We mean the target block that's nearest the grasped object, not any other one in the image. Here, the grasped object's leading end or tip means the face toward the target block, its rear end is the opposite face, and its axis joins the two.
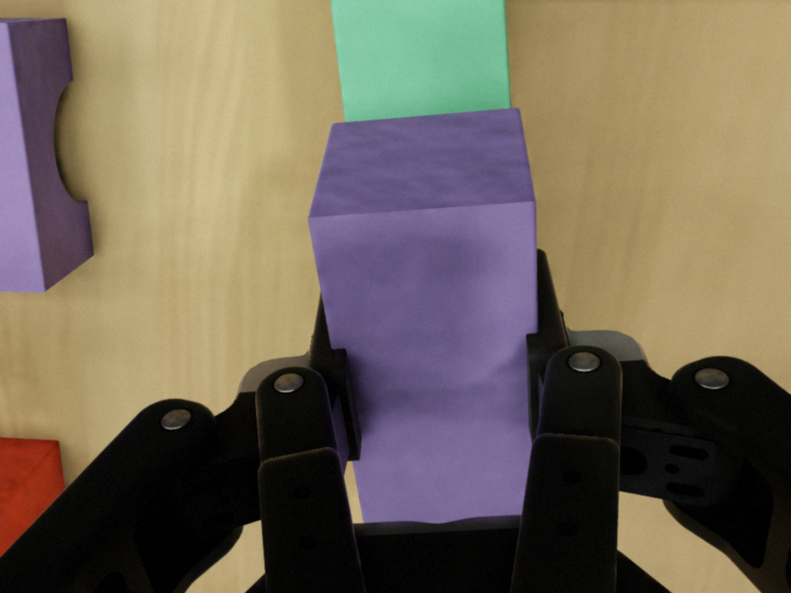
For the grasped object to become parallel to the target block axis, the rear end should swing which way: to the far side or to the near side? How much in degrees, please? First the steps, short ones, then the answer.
If it were straight, the grasped object would be seen about 18° from end-on
It's seen about 33° from end-on
Its rear end leans 33 - 18 = 15° to the far side, so its leading end points to the near side
Answer: Near side, 15 degrees
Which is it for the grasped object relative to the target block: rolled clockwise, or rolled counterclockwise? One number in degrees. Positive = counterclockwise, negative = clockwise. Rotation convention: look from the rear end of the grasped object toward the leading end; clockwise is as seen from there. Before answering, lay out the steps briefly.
Across its leading end, its midline runs from (355, 280) to (524, 270)
Matched to the target block, that would run from (355, 282) to (524, 269)
So it's rolled about 1° clockwise
Answer: -1
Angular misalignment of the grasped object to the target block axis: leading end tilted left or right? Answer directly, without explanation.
Left
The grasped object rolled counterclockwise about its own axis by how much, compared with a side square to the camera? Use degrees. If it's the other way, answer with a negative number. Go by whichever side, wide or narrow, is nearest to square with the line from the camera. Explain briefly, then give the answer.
Across its leading end, its midline runs from (355, 280) to (524, 270)
Square to the camera, that would run from (354, 275) to (524, 276)
So it's rolled about 5° counterclockwise
Answer: 5
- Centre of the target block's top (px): (440, 258)
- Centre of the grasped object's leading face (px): (438, 275)
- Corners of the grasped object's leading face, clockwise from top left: (330, 123), (520, 107), (527, 400), (374, 407)
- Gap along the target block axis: 12.6 mm
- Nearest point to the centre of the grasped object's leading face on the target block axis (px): (439, 275)
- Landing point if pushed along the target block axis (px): (439, 258)
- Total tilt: 15 degrees
